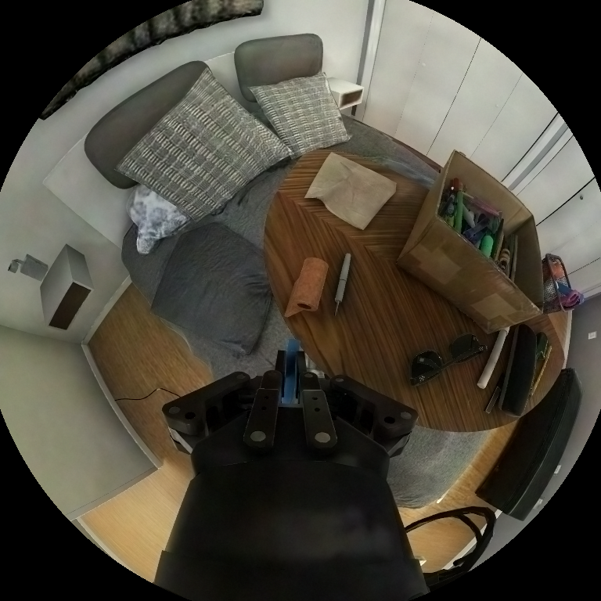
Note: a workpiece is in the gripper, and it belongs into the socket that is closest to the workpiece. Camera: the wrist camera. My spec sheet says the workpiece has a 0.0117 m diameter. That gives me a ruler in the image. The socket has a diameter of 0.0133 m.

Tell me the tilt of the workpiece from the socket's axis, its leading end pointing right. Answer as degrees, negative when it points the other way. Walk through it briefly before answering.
Leading end at (294, 340)
50 mm back along its center line: (287, 398)
If it were straight, that would be at (278, 395)
The difference has a component of 9.3 px right
At about 1.2 px/mm, that's 9.3 / 1.2 = 7.8 mm
Its back end leans asin(7.8 / 50) = 9° that way, so its leading end points left
=> -9
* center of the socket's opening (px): (304, 306)
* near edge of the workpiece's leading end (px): (294, 339)
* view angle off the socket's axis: 73°
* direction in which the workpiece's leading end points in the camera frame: [0.11, -0.92, 0.38]
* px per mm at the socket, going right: 1.1
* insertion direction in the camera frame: [0.27, -0.91, 0.31]
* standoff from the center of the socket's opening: 31.9 mm
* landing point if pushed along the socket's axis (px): (304, 306)
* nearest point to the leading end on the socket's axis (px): (294, 340)
